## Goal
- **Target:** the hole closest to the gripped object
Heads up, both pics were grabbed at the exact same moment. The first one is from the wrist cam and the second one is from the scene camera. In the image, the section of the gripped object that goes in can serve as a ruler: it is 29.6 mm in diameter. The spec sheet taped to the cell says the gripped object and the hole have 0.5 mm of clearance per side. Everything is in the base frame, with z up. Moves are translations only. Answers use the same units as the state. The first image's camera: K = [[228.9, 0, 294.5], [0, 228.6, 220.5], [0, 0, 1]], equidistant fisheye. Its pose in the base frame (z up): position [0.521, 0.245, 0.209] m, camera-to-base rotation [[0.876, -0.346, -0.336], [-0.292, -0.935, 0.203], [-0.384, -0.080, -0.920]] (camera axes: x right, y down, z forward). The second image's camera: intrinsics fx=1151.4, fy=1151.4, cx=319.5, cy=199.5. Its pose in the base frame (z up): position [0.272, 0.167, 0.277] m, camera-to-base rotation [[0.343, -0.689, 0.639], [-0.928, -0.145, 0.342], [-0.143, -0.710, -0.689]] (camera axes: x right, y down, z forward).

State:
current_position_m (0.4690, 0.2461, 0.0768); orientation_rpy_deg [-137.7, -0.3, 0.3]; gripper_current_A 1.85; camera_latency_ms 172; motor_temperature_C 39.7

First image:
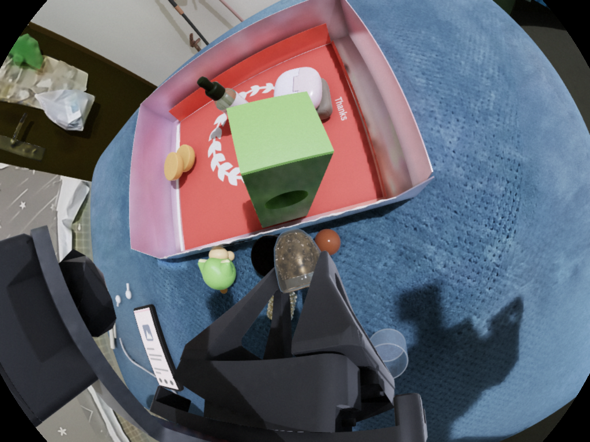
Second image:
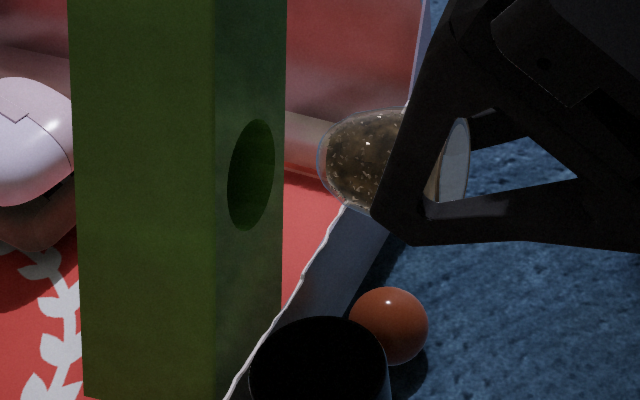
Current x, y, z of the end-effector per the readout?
(0.4690, 0.2461, 0.0768)
